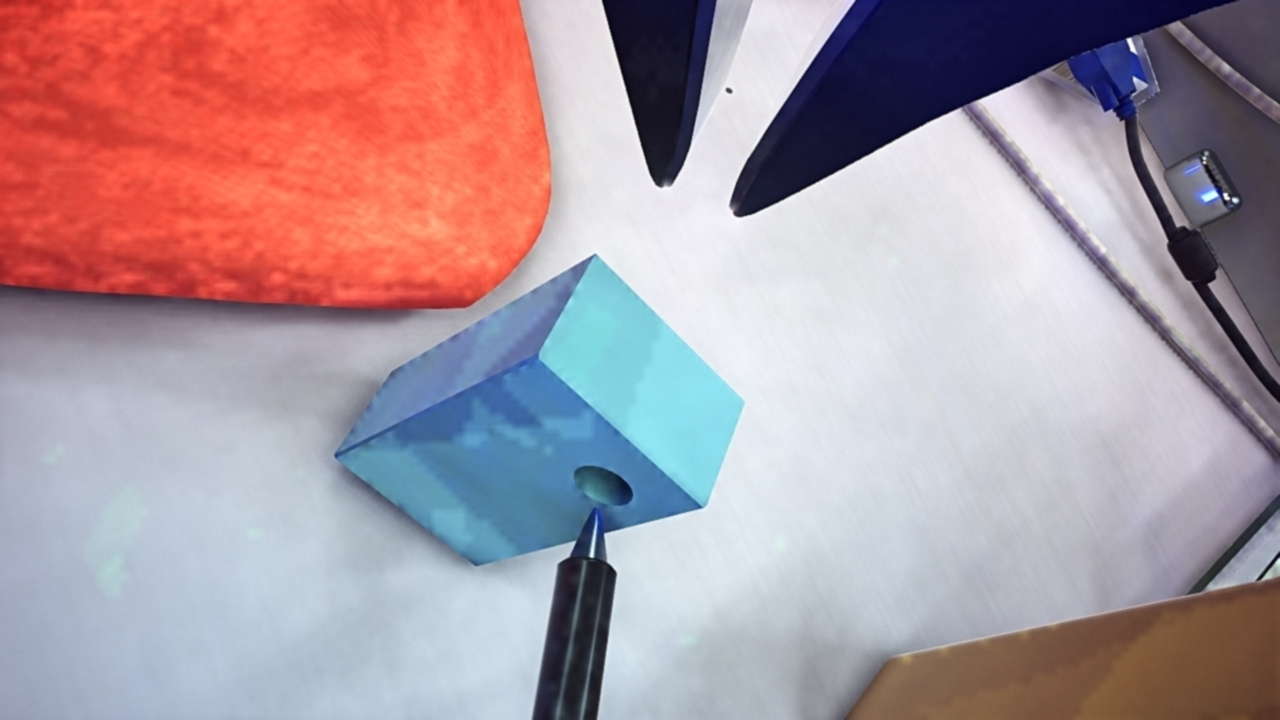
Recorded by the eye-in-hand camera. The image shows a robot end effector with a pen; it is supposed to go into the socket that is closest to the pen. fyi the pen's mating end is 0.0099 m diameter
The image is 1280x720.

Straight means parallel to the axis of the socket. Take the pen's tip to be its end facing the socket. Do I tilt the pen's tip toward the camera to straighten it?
No.
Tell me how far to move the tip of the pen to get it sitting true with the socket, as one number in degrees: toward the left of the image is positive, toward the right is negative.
-15°
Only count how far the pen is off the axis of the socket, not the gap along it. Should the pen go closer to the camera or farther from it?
Closer
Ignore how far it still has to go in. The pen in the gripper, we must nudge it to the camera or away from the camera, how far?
To the camera, 4.7 mm.
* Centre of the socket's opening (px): (603, 486)
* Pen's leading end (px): (596, 508)
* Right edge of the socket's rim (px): (632, 499)
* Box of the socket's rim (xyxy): [573, 465, 632, 505]
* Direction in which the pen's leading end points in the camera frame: [0.12, -0.86, 0.49]
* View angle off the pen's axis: 70 deg
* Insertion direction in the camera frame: [0.34, -0.71, 0.62]
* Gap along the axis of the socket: 1.8 mm
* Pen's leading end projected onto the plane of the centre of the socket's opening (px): (600, 500)
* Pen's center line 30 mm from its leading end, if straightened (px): (522, 669)
